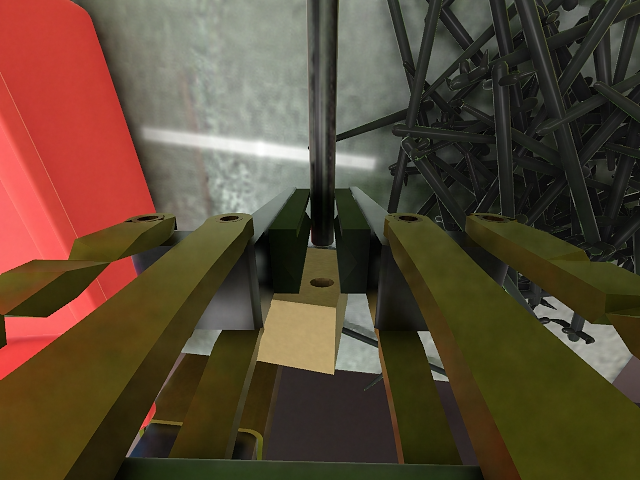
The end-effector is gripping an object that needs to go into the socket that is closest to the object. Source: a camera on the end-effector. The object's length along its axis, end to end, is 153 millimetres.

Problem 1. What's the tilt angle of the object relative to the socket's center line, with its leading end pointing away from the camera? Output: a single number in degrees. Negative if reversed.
3

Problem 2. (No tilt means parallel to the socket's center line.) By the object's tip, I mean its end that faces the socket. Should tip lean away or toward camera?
toward
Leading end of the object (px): (322, 244)
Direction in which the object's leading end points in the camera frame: [0.00, 0.91, 0.41]
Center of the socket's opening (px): (321, 282)
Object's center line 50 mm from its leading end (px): (322, 148)
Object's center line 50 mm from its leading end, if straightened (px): (323, 148)
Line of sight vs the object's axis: 65 degrees
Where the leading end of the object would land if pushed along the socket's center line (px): (322, 283)
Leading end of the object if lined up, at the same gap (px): (322, 243)
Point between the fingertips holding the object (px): (322, 208)
